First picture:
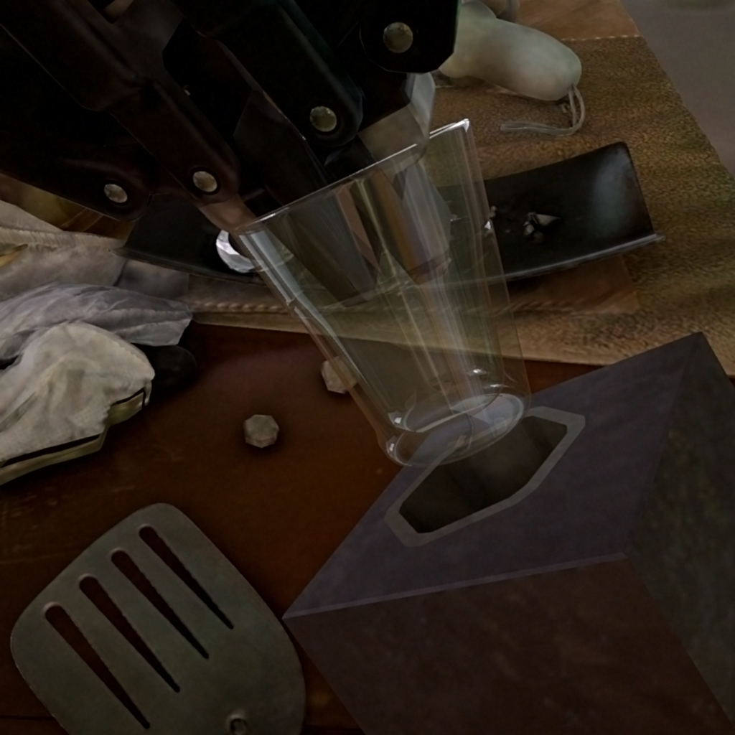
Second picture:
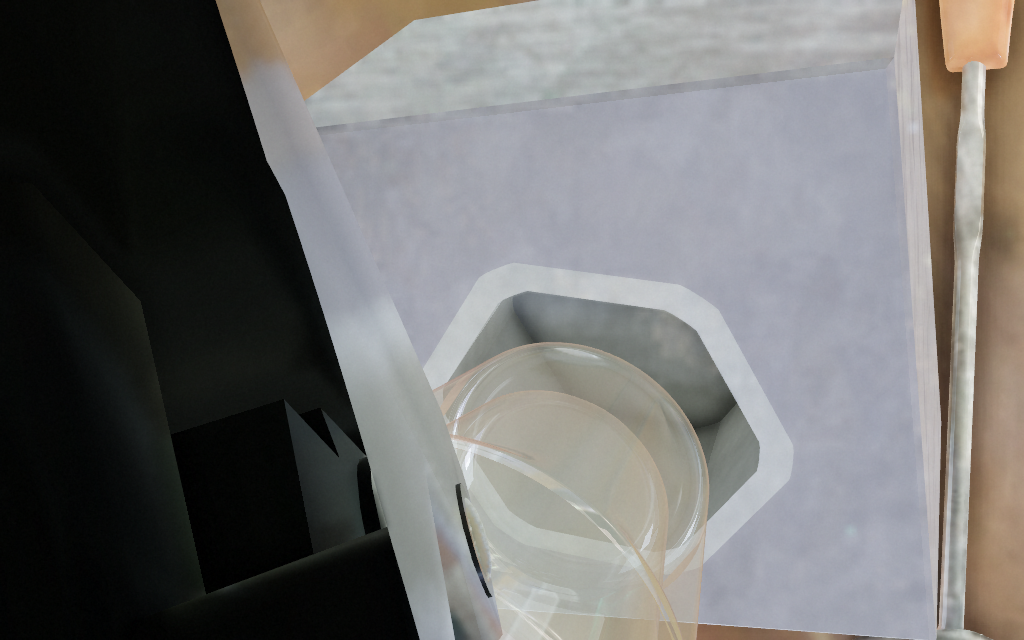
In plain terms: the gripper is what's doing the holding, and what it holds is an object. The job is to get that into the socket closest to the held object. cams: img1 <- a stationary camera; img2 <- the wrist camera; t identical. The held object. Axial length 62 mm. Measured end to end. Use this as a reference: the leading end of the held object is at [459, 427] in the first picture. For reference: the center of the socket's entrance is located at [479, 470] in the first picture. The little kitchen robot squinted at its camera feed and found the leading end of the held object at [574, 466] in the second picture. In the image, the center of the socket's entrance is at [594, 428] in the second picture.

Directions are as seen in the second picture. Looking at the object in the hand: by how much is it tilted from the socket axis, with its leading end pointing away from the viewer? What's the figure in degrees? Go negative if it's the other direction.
9.7

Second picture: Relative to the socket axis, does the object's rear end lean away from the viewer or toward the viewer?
Toward

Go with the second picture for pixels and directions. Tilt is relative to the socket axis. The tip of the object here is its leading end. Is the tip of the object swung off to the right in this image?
Yes.

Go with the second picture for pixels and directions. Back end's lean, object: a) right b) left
b

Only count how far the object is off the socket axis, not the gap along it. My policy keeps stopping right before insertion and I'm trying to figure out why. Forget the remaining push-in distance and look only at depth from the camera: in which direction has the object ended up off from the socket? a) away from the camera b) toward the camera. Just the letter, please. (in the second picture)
b

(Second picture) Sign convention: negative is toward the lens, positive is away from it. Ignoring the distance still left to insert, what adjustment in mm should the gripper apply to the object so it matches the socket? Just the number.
3.1
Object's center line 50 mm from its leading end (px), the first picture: [370, 227]
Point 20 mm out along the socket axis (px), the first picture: [434, 401]
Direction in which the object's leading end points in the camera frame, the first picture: [0.41, 0.87, 0.27]
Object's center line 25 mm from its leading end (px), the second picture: [506, 567]
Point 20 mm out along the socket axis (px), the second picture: [552, 520]
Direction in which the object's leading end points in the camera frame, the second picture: [0.35, -0.34, 0.88]
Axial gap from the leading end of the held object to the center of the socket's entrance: 12.4 mm
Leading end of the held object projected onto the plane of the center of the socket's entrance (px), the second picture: [599, 411]
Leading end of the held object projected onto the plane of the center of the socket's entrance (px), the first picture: [486, 470]
